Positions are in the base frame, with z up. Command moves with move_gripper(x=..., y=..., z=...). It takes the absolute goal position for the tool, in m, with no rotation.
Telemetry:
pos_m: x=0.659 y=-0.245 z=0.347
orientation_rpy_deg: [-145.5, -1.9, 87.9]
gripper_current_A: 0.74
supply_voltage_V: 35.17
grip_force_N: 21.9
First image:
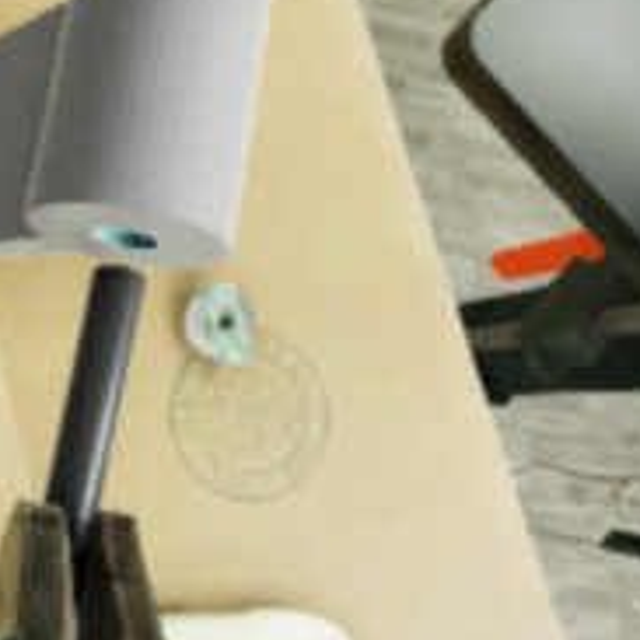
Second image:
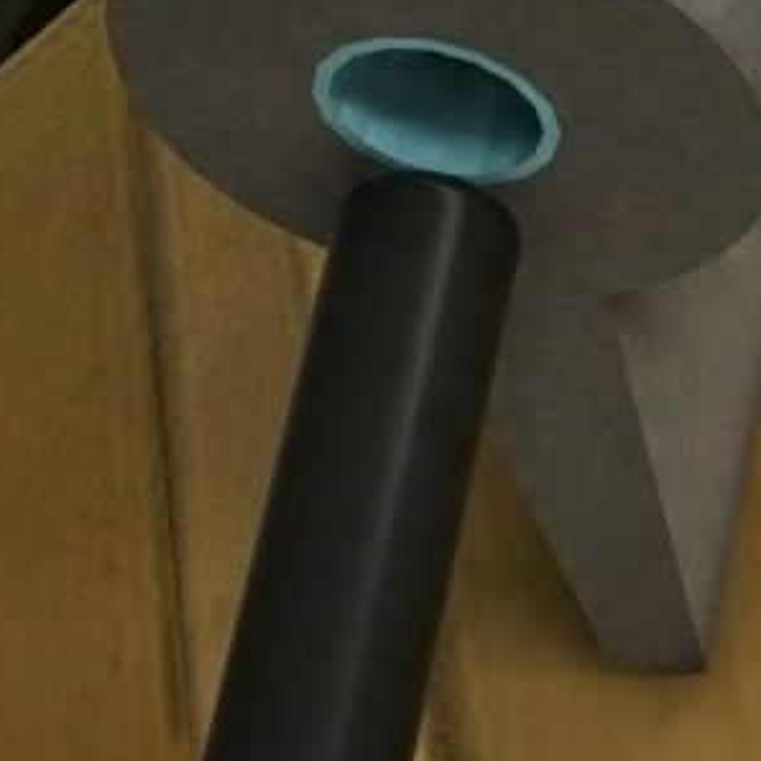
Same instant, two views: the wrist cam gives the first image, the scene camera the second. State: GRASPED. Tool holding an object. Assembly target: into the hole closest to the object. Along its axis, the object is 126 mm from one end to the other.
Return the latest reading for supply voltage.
35.17 V
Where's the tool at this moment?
x=0.659 y=-0.245 z=0.347
